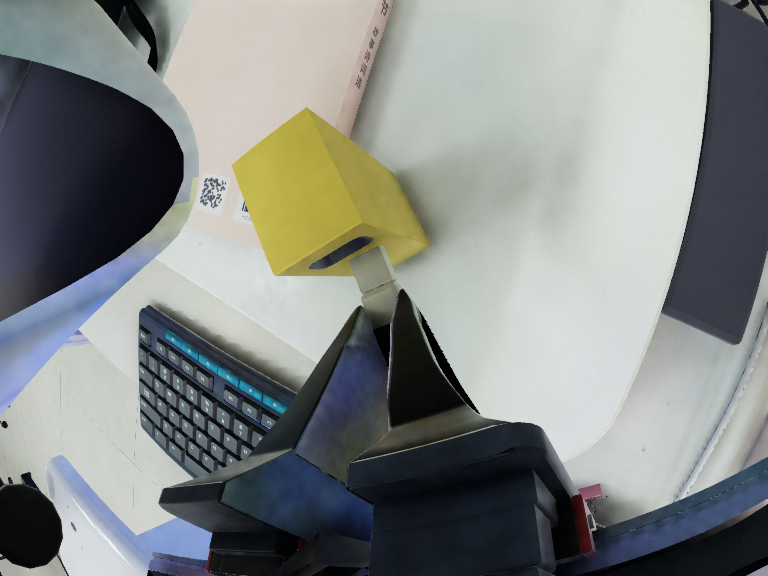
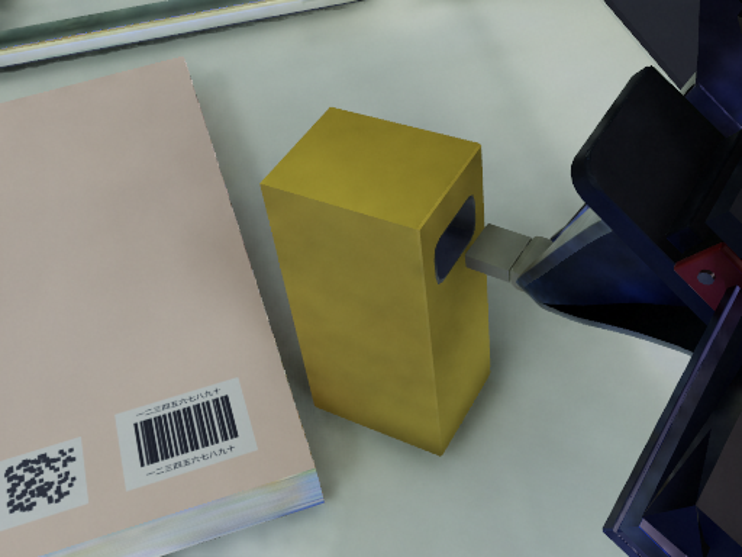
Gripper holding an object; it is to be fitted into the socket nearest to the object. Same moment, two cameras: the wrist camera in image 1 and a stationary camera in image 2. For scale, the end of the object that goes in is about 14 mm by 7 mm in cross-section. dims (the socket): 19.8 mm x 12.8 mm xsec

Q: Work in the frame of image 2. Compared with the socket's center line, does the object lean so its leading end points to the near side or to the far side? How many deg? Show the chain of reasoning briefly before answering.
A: If it were straight, the object would be seen about 71° from end-on
It's seen about 68° from end-on
Its rear end leans 71 - 68 = 3° to the near side, so its leading end points to the far side
So: 3 degrees to the far side
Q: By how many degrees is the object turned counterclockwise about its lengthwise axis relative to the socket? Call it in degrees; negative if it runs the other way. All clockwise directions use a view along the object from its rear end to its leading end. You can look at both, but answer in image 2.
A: +4
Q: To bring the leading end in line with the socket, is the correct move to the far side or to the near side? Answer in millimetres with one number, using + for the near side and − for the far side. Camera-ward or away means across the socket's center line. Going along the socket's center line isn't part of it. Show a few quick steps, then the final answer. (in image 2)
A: Image 2: leading end at (476, 244), socket at (455, 239)
Image 1: leading end at (366, 253), socket at (341, 253)
Let g be the gap along the axis, d the offset away from image 2's camera, and s the offset downward in image 2
s ≈ -0.2 mm
In image 2 it looks 5.2 mm out along the axis: 0.94 g + 0.35 d = 5.2
In image 1 it looks 7.4 mm across the axis (right is positive): 0.9 d - 0.43 s = 7.4
Solving: g = 2.5 mm, d = 8.1 mm
So: +8.1
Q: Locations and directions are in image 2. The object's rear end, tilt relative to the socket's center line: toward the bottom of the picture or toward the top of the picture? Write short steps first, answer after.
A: Leading end at (476, 244)
10 mm back along its center line: (513, 257)
If it were straight, that would be at (514, 255)
The difference has a component of 1.9 px toward the bottom of the picture
At about 4.21 px/mm, that's 1.9 / 4.21 = 0.5 mm
Its rear end leans asin(0.5 / 10) = 3° that way, so its leading end points toward the top of the picture
So: down
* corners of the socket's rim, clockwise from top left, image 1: (307, 267), (359, 236), (374, 240), (326, 268)
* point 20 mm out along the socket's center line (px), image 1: (367, 310)
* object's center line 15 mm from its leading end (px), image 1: (382, 295)
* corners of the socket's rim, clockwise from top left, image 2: (472, 193), (474, 232), (438, 285), (435, 246)
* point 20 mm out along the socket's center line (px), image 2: (534, 262)
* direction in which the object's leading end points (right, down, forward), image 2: [-0.83, -0.32, 0.46]
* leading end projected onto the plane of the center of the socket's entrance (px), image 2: (467, 241)
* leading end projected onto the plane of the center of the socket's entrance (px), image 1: (362, 246)
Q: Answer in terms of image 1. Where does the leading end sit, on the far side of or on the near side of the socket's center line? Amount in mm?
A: 3.5 mm to the far side
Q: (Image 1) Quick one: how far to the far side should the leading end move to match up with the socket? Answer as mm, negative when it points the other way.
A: -3.5
